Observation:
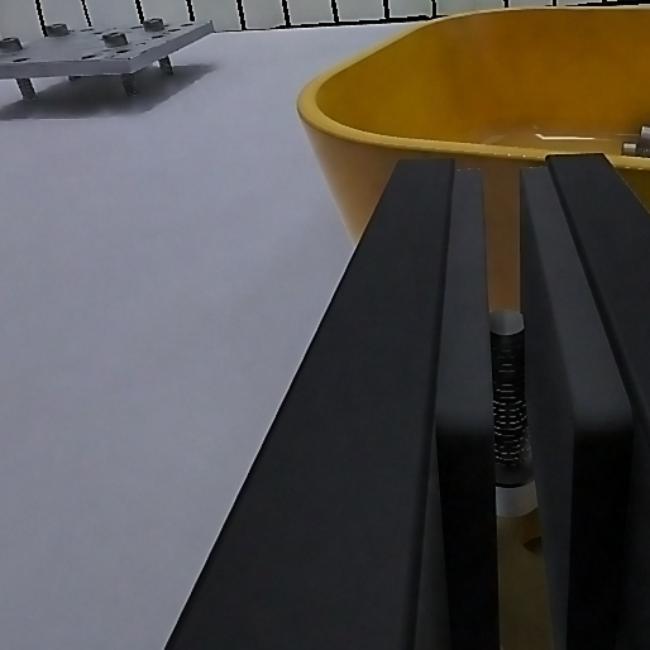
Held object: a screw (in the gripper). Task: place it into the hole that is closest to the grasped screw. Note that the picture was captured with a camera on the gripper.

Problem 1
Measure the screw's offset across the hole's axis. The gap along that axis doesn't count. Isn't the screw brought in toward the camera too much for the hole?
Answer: Yes
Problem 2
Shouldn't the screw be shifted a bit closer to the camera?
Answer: No
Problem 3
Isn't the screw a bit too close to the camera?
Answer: Yes
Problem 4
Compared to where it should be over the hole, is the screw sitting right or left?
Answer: left
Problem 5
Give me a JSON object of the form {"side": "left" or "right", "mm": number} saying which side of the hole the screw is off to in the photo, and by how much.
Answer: {"side": "left", "mm": 5.6}
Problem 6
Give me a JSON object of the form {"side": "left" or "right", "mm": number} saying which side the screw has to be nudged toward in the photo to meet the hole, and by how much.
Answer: {"side": "right", "mm": 5.6}
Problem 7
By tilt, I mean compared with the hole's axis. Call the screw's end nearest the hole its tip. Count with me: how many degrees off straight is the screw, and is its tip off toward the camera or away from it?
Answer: 4.1 degrees, toward the camera.
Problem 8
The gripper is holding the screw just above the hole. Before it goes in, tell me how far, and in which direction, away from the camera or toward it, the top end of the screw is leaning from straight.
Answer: 4.1 degrees, away from the camera
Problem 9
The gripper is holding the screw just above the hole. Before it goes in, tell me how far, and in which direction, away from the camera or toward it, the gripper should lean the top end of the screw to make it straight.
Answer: 4.1 degrees, toward the camera
